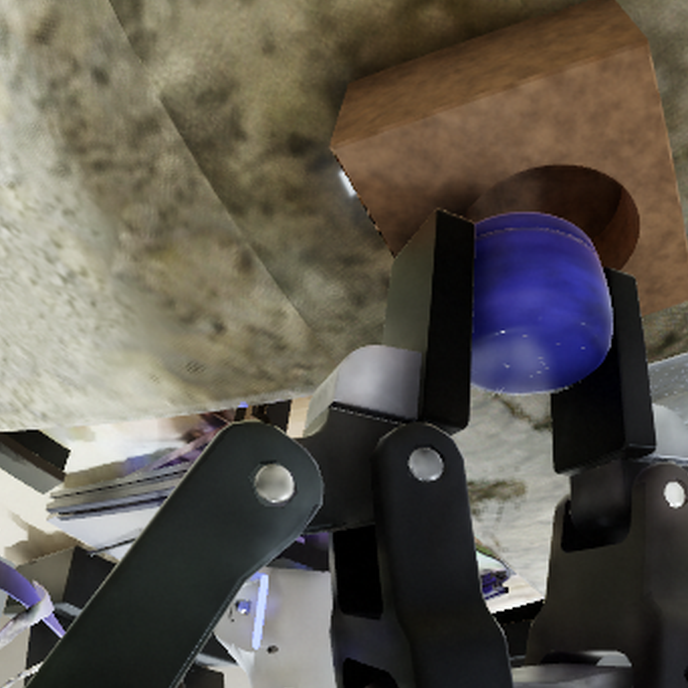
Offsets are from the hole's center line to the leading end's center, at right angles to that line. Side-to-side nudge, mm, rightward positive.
7 mm

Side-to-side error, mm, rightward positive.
-7 mm

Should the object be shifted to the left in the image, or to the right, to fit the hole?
It should be shifted to the right.

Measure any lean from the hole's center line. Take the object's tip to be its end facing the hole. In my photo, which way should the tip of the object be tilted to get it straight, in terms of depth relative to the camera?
Away from the camera

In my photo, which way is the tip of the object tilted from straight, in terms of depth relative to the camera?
Toward the camera

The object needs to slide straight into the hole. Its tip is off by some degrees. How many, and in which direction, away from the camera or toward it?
8 degrees, toward the camera.

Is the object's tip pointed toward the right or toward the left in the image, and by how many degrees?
Toward the right, 4°
